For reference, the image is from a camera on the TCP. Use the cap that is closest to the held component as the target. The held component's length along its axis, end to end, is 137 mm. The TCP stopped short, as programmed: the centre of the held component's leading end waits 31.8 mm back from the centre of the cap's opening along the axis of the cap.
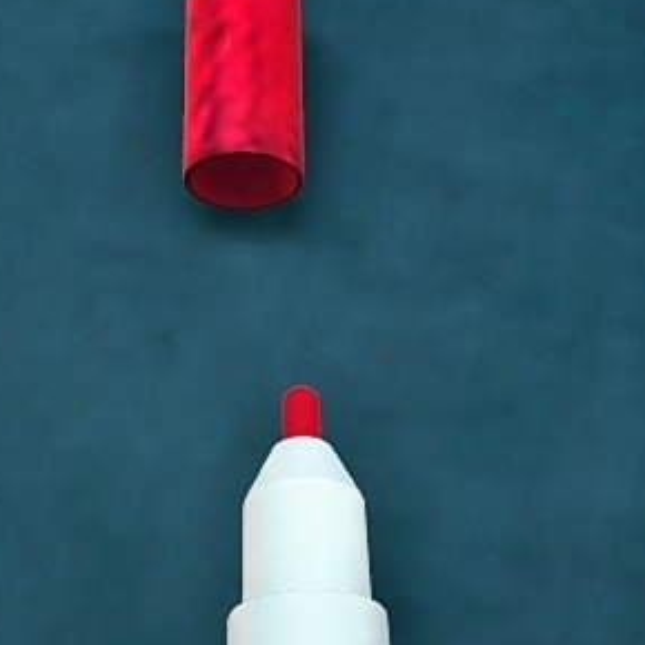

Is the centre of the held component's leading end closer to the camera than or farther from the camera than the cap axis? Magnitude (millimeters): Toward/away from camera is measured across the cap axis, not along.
Closer, 12.2 mm

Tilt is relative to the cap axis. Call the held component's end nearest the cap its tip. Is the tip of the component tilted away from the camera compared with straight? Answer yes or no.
yes

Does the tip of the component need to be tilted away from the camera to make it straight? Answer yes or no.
no

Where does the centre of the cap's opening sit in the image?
[243, 183]

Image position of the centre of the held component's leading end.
[300, 390]

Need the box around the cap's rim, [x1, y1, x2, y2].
[190, 156, 296, 207]

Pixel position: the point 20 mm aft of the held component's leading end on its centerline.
[306, 575]

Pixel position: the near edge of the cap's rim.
[242, 156]

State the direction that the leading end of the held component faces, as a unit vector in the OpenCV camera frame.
[-0.02, -0.77, 0.64]

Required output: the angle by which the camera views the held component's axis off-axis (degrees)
58.8 degrees

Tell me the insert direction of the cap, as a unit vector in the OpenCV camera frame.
[-0.02, -0.89, 0.45]

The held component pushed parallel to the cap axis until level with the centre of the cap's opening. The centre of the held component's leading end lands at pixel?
[293, 132]

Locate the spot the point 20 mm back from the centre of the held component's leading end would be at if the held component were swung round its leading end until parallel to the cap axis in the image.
[305, 588]
